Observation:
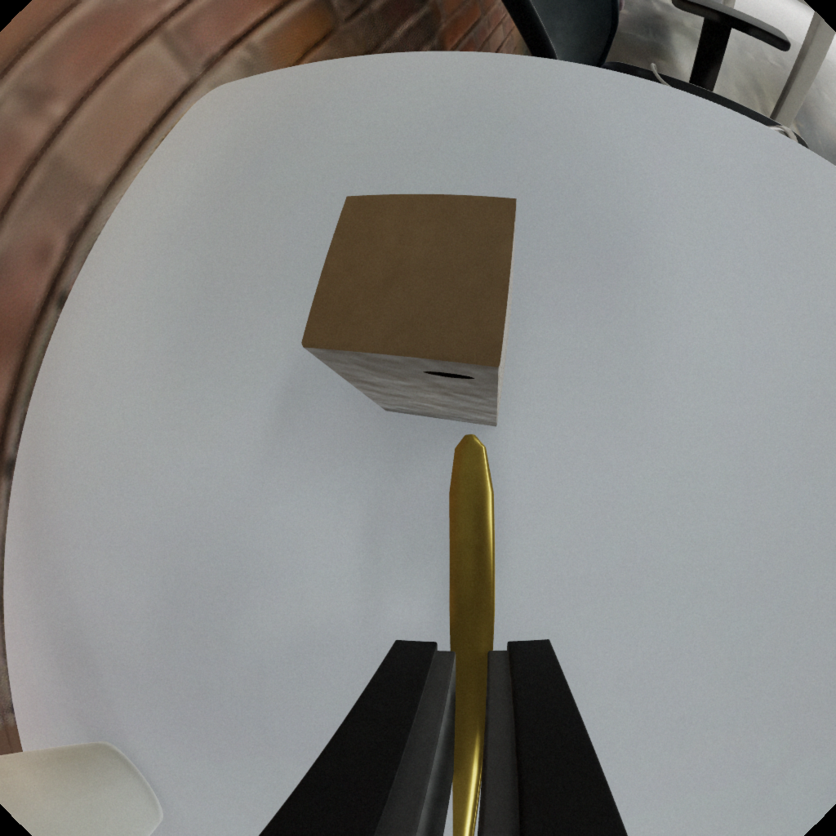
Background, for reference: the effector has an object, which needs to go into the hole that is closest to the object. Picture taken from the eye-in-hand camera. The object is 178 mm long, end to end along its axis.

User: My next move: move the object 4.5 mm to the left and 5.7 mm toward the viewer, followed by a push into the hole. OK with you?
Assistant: No. Swing the object's tail end 11 degrees to the left and 2 degrees away from the viewer, pivoting on its leading end. Then make that move, and push it straight in.

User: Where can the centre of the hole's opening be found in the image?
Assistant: (448, 375)

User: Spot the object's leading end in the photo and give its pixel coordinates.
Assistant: (469, 435)

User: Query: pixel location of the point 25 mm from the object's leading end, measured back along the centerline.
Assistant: (472, 595)

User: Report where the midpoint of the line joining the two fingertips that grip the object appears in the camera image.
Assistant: (470, 714)

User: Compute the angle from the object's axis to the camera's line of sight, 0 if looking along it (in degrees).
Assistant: 81 degrees

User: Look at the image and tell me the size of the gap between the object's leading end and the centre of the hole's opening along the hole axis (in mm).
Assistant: 7.4 mm

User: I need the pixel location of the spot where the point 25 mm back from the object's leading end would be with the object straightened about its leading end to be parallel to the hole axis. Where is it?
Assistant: (441, 591)

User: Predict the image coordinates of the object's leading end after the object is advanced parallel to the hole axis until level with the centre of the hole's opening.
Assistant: (476, 389)

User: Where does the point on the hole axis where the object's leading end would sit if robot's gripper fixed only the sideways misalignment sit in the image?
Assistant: (440, 424)
